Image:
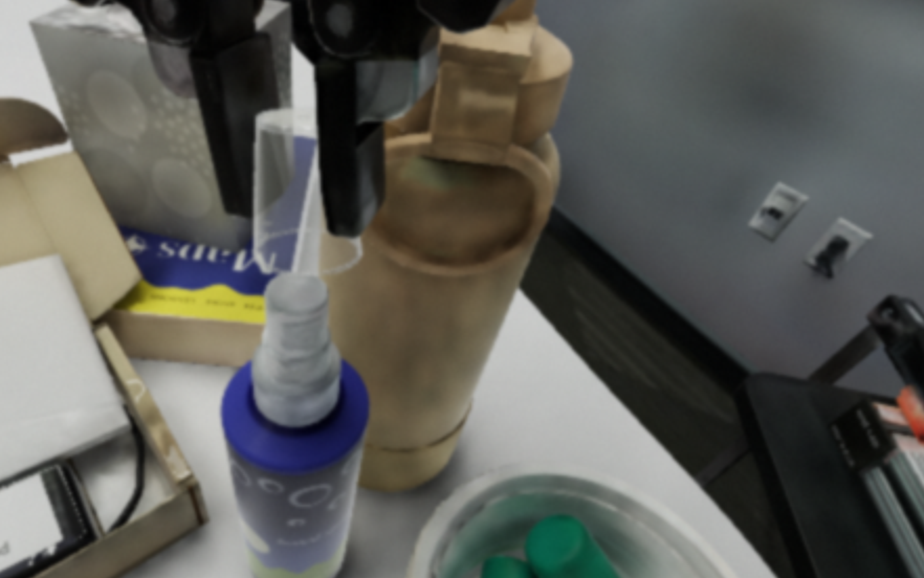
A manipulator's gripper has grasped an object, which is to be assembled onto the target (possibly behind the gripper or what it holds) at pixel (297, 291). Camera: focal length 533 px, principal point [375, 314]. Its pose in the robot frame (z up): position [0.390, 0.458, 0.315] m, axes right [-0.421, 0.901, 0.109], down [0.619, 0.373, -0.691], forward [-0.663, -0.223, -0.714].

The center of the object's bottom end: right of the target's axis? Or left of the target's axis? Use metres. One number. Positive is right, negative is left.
+0.0027
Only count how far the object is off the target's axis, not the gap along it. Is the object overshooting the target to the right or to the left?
right
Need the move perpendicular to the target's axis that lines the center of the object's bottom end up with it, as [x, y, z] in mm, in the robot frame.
[1.4, -2.3, 0.0]
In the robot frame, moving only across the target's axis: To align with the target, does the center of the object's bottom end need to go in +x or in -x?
+x
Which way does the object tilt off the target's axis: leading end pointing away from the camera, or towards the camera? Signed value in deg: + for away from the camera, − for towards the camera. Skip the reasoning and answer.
-15
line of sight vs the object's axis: 65°
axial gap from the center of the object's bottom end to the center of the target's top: 0.0140 m
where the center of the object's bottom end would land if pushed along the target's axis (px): [307, 291]
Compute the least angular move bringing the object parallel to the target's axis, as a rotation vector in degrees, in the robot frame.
[-10, 11, 0]
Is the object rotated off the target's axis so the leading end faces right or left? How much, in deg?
right, 3°
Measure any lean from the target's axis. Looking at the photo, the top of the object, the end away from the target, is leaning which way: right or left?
left
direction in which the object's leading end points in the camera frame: [-0.04, 0.85, 0.52]
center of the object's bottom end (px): [308, 252]
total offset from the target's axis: 0.0027 m
